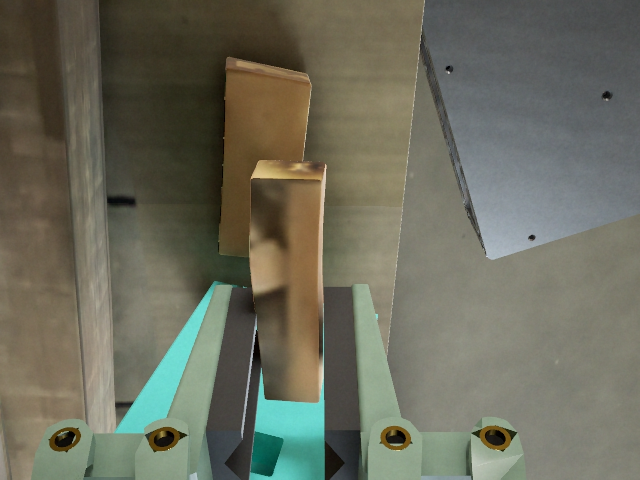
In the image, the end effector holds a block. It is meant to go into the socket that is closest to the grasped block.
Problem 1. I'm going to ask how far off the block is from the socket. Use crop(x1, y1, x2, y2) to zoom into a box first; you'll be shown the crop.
crop(160, 170, 470, 480)
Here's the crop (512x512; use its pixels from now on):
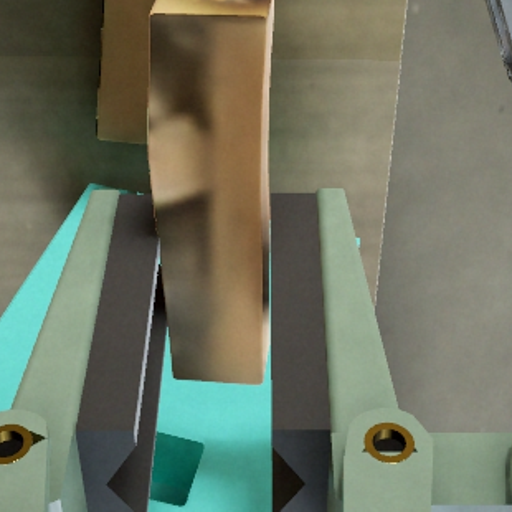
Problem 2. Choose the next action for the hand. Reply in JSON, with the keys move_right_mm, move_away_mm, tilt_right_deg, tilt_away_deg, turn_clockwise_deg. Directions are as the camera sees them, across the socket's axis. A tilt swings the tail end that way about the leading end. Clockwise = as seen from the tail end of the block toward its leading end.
{"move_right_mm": -13.5, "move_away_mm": -0.3, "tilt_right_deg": 6, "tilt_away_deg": 3, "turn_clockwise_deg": 4}
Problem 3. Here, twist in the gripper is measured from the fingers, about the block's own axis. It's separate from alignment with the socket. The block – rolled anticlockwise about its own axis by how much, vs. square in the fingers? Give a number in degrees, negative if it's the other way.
-8
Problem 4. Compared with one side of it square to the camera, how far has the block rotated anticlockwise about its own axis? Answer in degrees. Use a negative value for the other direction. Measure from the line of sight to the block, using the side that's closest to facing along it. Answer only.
-12
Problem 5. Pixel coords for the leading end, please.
(221, 363)
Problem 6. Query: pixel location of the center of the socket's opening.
(139, 460)
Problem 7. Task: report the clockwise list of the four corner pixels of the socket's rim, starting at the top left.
(97, 416), (207, 442), (184, 508), (67, 479)
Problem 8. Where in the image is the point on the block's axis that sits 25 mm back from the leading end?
(217, 254)
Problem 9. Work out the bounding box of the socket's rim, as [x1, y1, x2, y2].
[67, 416, 207, 508]
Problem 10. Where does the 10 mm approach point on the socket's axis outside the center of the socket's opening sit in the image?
(141, 421)
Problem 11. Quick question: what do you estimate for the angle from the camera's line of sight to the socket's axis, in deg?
42°
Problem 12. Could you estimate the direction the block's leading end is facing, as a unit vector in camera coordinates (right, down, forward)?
[0.01, 0.84, 0.54]
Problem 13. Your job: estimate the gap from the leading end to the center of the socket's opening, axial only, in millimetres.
25.0 mm
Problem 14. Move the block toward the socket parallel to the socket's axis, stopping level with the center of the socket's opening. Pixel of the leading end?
(211, 463)
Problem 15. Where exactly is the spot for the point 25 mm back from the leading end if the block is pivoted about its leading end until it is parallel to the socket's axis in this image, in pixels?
(233, 249)
